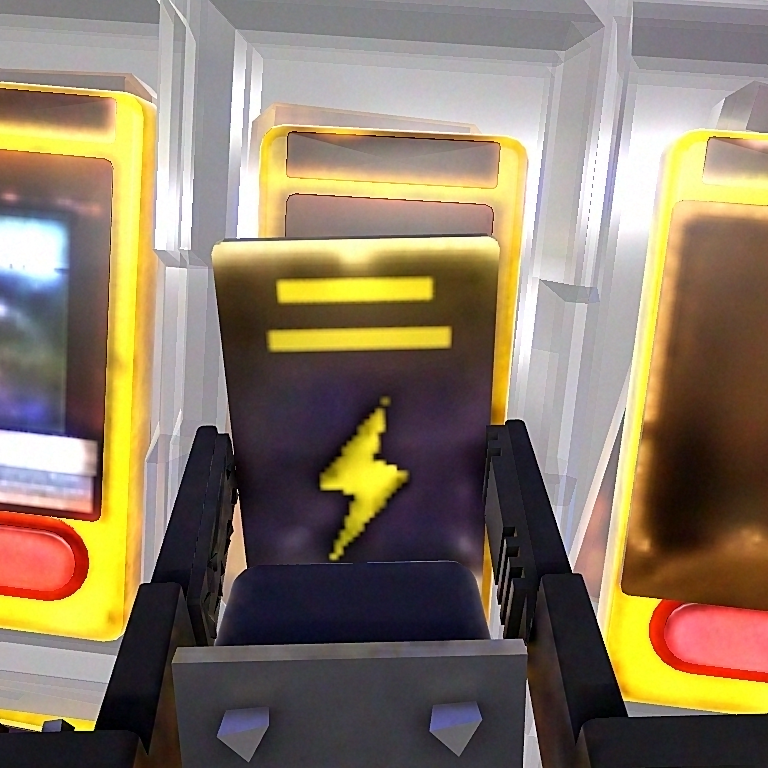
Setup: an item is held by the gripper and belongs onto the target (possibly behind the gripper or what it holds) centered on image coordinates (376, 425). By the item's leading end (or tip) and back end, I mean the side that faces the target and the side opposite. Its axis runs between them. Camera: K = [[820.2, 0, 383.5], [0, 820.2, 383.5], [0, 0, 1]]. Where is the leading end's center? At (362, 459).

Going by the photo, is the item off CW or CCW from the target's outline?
It's off 4° CCW.
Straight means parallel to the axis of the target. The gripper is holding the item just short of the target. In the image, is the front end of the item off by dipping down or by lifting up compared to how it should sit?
up
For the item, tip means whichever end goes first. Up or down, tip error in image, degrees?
Up 17°
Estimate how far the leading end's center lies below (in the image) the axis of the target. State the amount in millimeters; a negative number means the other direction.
0.4
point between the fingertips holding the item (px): (362, 455)
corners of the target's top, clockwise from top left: (259, 122), (531, 136), (482, 701), (240, 677)
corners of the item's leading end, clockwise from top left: (212, 238), (498, 233), (478, 630), (256, 636)
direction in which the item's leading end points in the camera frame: [-0.02, -0.45, 0.89]
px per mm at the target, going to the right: 4.4
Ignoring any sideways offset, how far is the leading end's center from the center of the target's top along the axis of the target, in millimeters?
Unclear when looking along the axis: probably 25 to 45 mm. A side view would settle it.
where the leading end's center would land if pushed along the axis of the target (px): (376, 427)
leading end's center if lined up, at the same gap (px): (361, 457)
